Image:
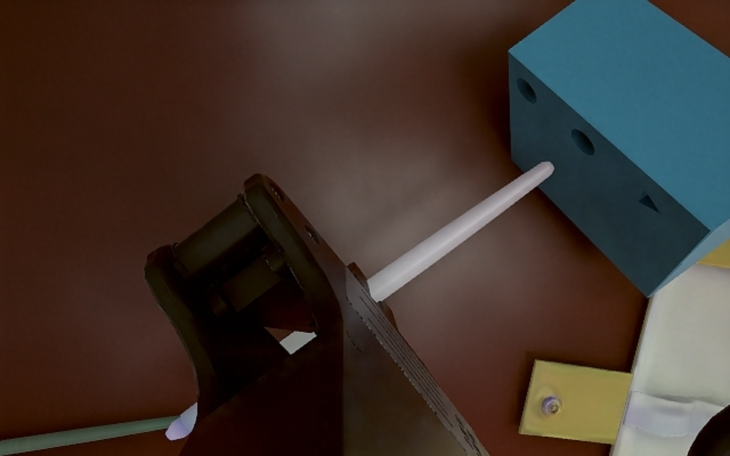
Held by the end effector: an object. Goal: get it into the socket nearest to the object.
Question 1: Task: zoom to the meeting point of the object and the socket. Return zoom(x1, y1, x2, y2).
zoom(410, 90, 600, 280)
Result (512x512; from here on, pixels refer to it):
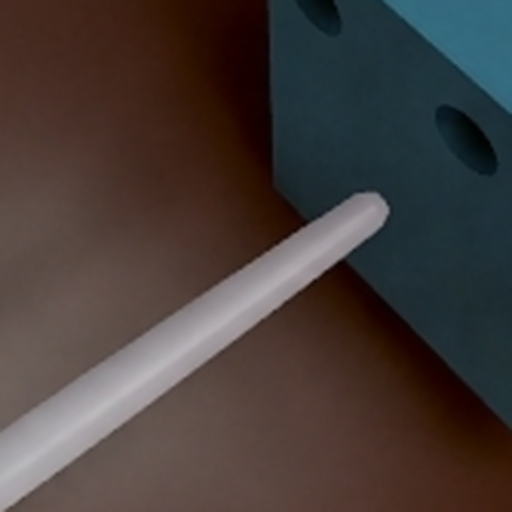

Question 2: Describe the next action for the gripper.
Tilt the object's rear end 6 degrees toward the camera, pivoting on its leading end. Shift the object 8 mm toward the camera. Then guide it straight in.

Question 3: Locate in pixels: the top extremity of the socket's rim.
(438, 106)

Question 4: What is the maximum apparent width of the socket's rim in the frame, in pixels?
87

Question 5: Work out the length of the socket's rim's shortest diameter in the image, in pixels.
36

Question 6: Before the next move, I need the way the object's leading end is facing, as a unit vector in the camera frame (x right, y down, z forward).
[0.80, -0.59, -0.11]

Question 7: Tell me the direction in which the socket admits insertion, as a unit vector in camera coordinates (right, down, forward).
[0.80, -0.59, -0.01]

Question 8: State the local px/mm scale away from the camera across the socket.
4.1

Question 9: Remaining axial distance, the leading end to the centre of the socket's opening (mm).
8 mm

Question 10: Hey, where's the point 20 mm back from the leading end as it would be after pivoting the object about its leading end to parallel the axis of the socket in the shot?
(231, 312)
